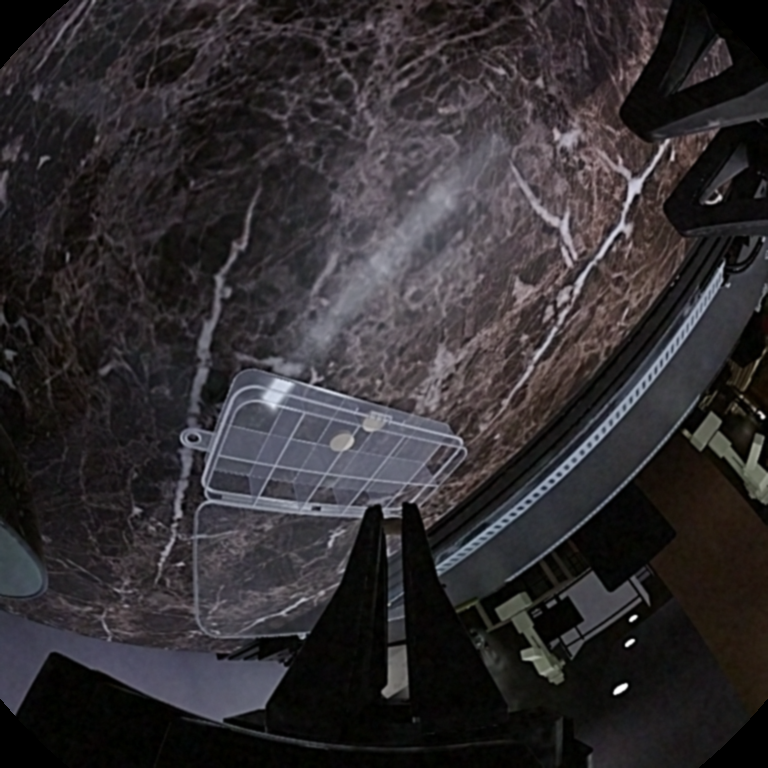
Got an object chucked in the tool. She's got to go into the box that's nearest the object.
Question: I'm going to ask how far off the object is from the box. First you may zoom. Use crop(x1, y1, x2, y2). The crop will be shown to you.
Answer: crop(280, 380, 460, 560)
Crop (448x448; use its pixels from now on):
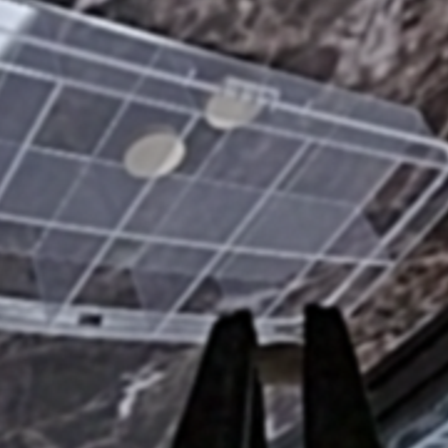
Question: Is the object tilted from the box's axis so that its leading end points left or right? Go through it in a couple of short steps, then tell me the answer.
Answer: Leading end at (284,348)
10 mm back along its center line: (284,406)
If it were straight, that would be at (308,400)
The difference has a component of 24.4 px left
At about 6.64 px/mm, that's 24.4 / 6.64 = 3.7 mm
Its rear end leans asin(3.7 / 10) = 22° that way, so its leading end points right
So: Right
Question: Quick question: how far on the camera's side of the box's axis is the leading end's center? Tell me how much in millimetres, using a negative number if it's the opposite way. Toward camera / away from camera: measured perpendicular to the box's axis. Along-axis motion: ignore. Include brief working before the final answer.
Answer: Leading end at (284,348), box at (212,187)
Gap along the axis ≈ 35.1 mm
Pushed straight in, it lands at (211,188)
Its miss has a component of 0.8 px away from the camera
Scale that way ≈ 3.38 px/mm
Offset = 0.8 / 3.38 = 0.2 mm
So: -0.2
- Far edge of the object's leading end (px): (290,362)
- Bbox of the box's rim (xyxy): [117, 115, 308, 246]
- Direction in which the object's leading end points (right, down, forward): [0.00, -0.68, 0.73]
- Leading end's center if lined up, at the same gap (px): (285,346)
